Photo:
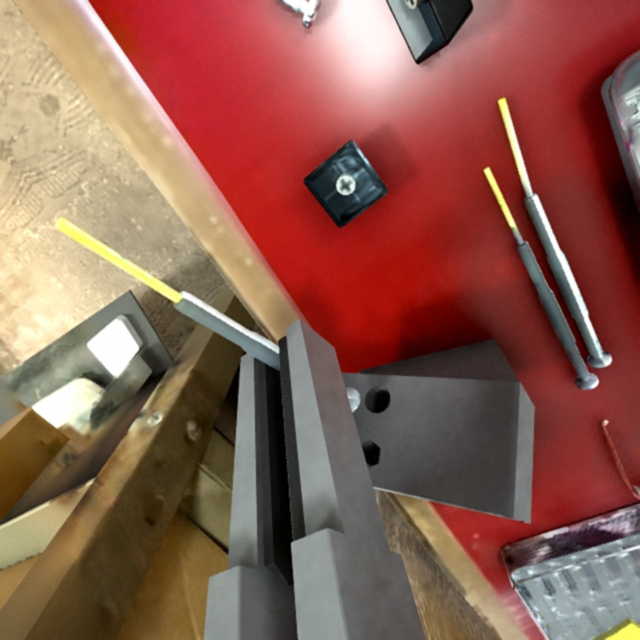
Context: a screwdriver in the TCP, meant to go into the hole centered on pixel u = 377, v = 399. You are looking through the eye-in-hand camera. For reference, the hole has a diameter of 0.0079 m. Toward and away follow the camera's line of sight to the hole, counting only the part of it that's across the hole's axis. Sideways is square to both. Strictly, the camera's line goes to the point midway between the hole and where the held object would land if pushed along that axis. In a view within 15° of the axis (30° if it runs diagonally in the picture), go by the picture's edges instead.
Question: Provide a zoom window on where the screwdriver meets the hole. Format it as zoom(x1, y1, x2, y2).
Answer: zoom(330, 360, 430, 460)
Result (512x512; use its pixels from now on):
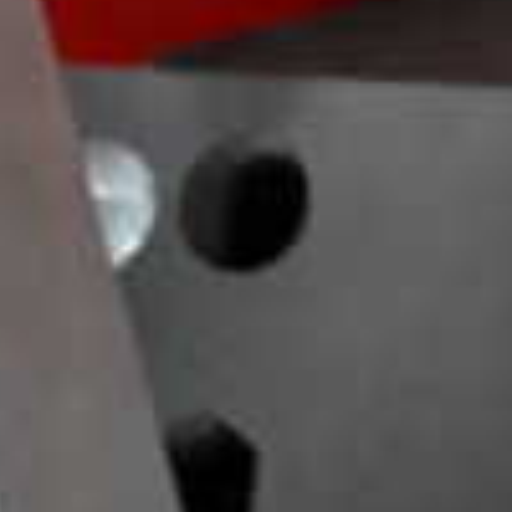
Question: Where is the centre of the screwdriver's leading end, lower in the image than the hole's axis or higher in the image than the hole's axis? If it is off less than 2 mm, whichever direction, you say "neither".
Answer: Lower
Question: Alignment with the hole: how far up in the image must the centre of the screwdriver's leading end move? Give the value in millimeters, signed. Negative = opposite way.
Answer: 4
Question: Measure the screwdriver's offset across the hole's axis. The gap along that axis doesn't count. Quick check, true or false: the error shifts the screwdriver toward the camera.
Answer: False
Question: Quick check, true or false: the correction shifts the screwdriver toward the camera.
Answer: True
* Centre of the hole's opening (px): (242, 202)
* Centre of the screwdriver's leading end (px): (103, 212)
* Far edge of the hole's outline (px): (187, 170)
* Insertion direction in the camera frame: [0.53, 0.41, 0.74]
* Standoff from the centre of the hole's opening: 5 mm
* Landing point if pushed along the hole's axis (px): (150, 238)
